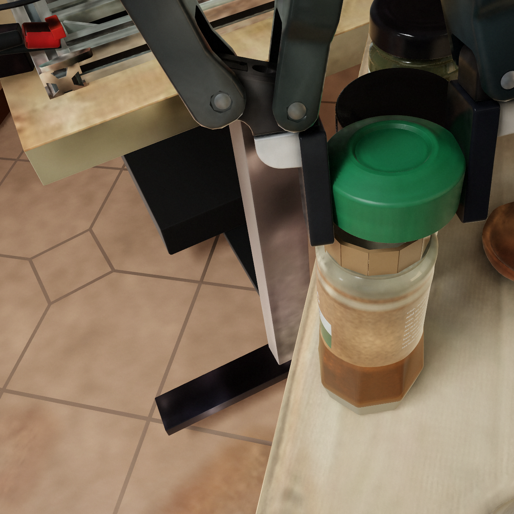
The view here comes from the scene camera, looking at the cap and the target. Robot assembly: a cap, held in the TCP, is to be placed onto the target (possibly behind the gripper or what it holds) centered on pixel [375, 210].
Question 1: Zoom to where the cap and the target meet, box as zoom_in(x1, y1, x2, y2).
zoom_in(290, 110, 510, 330)
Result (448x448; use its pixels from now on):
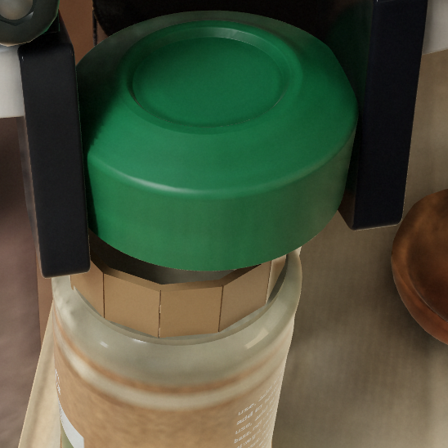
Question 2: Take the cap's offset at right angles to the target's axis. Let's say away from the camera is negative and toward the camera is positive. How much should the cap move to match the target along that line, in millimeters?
-1.0 mm
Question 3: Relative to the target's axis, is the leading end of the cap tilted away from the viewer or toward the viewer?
toward
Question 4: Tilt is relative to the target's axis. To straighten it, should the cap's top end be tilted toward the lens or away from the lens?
Toward the lens, 4 degrees.
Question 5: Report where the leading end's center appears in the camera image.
(203, 174)
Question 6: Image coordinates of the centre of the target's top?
(175, 204)
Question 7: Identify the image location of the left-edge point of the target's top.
(63, 199)
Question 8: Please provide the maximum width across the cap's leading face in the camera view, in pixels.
277
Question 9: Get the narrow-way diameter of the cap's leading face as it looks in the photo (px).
183
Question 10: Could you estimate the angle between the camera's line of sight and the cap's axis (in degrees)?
48
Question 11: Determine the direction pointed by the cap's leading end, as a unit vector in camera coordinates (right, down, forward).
[0.13, 0.67, 0.73]
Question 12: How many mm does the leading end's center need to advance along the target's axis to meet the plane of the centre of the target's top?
8.0 mm
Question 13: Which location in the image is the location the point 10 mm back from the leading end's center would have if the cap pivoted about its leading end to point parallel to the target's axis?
(206, 125)
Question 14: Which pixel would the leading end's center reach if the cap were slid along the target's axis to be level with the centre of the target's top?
(200, 209)
